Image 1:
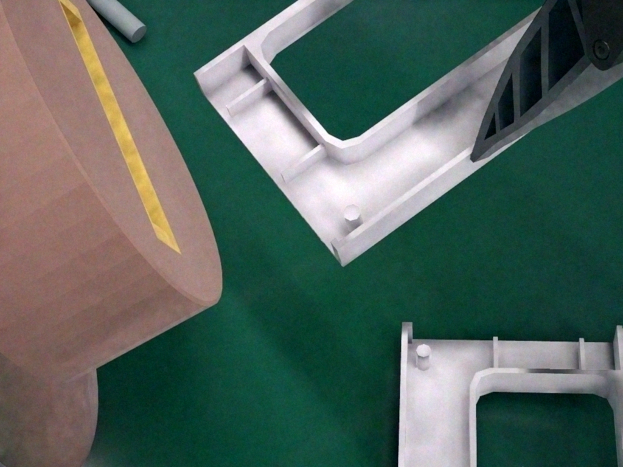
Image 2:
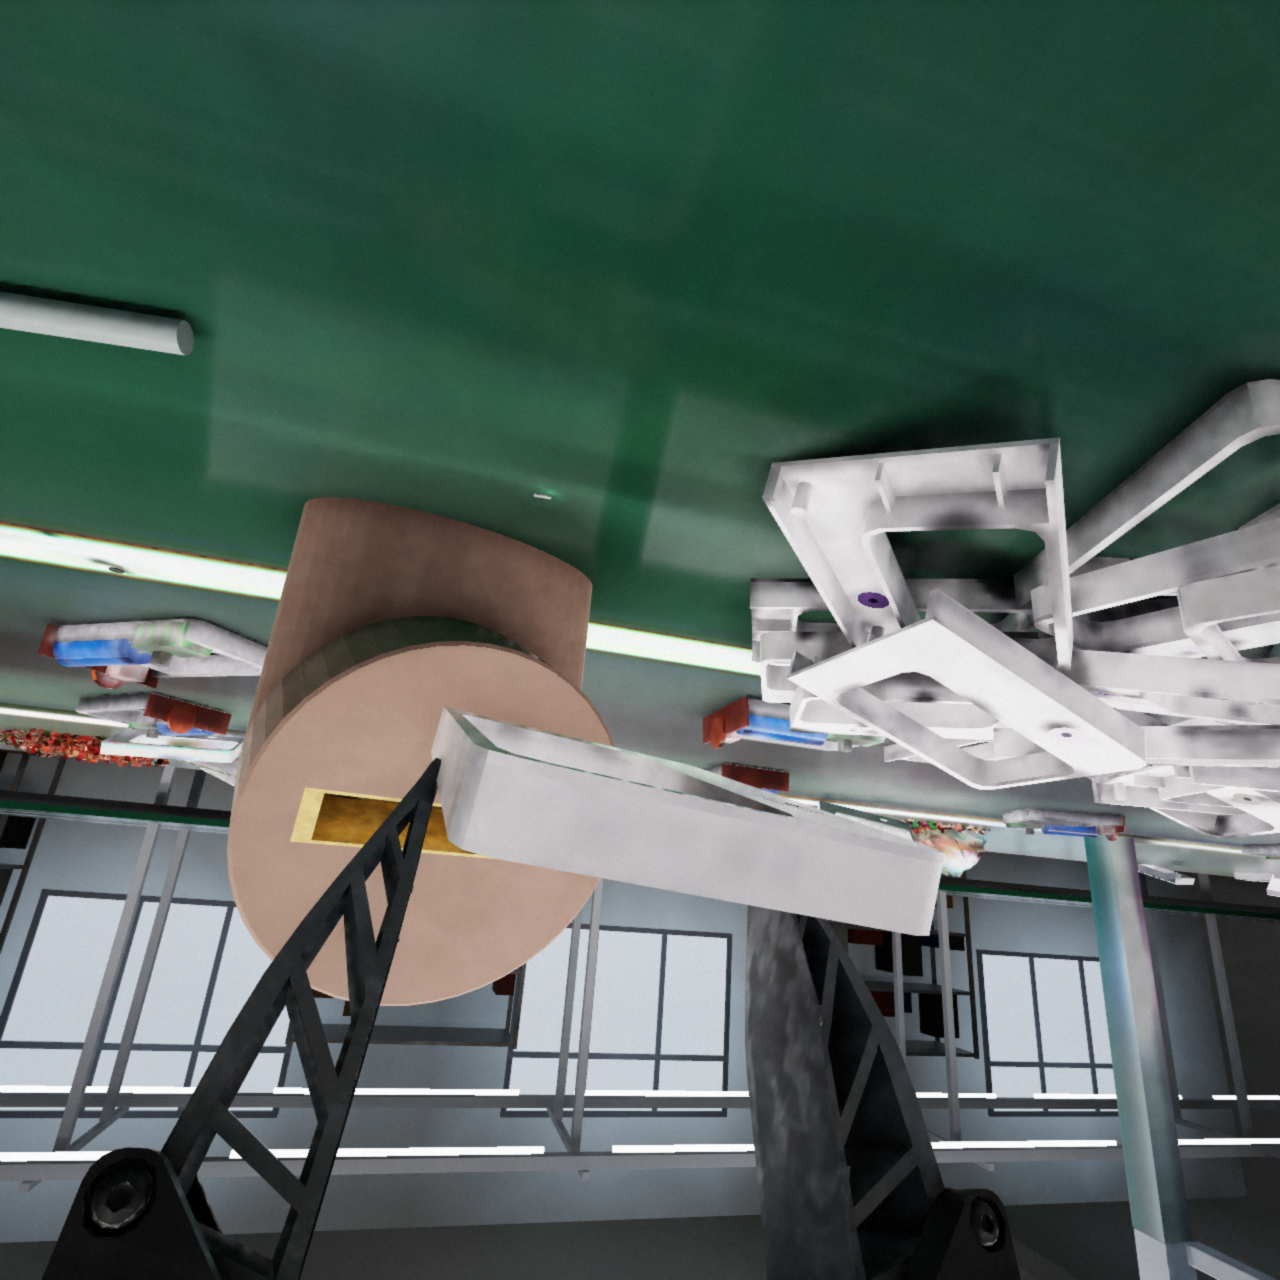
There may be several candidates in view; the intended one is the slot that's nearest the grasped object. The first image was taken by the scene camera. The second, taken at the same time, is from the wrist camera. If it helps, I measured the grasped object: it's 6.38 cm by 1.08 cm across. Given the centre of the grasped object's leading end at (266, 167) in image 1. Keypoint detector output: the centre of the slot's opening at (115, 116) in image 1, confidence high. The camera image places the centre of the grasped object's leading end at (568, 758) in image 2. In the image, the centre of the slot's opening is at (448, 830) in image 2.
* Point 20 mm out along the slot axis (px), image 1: (187, 74)
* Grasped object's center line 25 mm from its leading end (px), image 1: (346, 111)
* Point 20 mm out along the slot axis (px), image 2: (466, 865)
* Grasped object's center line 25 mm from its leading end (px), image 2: (592, 772)
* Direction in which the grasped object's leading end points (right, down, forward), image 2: [-0.30, 0.04, 0.95]
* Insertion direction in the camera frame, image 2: [-0.45, -0.19, 0.87]
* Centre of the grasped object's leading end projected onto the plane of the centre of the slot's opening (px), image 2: (538, 730)
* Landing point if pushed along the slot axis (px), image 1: (188, 211)
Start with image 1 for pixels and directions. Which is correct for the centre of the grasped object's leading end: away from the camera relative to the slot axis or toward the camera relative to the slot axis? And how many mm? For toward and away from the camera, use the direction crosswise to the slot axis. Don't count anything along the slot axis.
Away, 18.9 mm
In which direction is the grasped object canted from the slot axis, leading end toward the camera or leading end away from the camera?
Toward
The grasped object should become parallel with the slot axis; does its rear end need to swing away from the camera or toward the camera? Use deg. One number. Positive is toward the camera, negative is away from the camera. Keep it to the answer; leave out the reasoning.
16
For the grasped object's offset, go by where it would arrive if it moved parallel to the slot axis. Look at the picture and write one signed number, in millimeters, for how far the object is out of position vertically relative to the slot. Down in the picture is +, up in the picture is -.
+29.1 mm
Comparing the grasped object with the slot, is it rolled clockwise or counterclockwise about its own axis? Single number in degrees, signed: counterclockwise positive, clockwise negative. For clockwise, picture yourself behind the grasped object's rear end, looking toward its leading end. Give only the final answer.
-1
